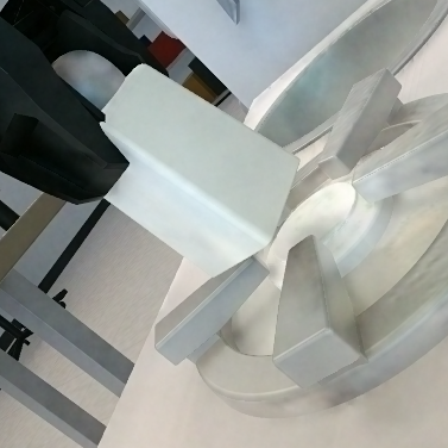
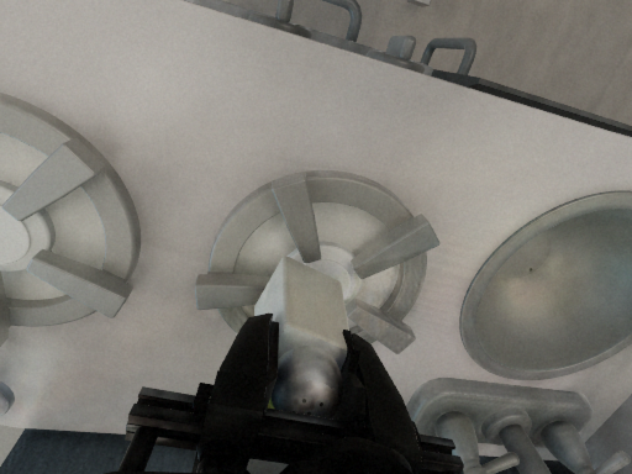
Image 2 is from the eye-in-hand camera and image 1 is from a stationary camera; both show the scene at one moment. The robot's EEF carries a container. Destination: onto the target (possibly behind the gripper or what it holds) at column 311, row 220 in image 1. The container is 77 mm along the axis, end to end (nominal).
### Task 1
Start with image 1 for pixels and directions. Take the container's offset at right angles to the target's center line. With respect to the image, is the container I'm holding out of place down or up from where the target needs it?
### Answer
down
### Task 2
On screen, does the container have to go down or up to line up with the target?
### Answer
Up
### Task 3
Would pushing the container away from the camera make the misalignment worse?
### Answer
No
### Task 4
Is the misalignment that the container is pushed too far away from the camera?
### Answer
No
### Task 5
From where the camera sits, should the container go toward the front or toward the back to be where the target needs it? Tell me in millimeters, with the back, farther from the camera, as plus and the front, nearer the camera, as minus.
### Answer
+12 mm
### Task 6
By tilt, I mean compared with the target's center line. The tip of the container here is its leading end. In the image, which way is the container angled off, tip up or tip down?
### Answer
Tip up
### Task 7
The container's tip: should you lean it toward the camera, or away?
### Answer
away
